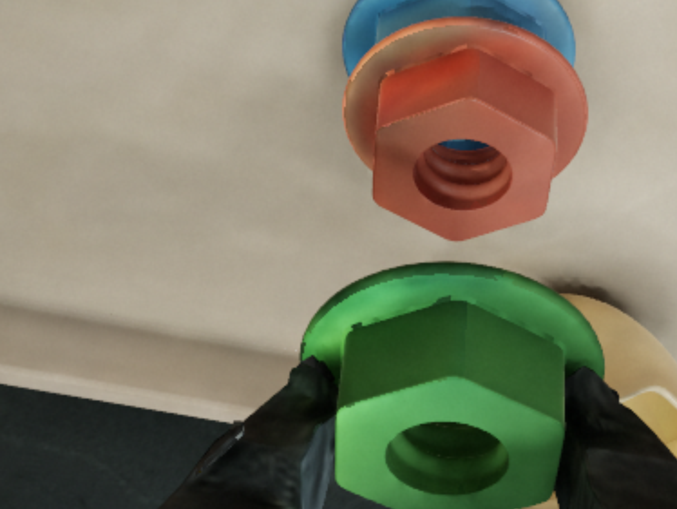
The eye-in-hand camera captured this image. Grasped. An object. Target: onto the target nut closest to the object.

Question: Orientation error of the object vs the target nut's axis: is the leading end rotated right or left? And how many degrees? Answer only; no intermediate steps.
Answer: 0 deg

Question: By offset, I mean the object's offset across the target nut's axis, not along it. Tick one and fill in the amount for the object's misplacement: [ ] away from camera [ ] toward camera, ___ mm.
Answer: Toward camera, 2.1 mm

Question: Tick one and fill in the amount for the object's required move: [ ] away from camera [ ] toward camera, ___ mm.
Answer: Away from camera, 2.1 mm

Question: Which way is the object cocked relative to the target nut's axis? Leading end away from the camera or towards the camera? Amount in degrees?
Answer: Away, 1 deg

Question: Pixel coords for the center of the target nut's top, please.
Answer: (462, 176)

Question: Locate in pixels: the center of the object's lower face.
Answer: (451, 360)

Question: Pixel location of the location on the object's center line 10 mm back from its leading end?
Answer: (448, 434)

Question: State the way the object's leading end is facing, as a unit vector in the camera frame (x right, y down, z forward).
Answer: [0.04, -0.64, 0.77]

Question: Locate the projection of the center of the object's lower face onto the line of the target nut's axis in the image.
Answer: (453, 372)

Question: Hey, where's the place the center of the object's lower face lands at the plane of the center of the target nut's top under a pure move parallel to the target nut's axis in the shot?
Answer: (460, 164)
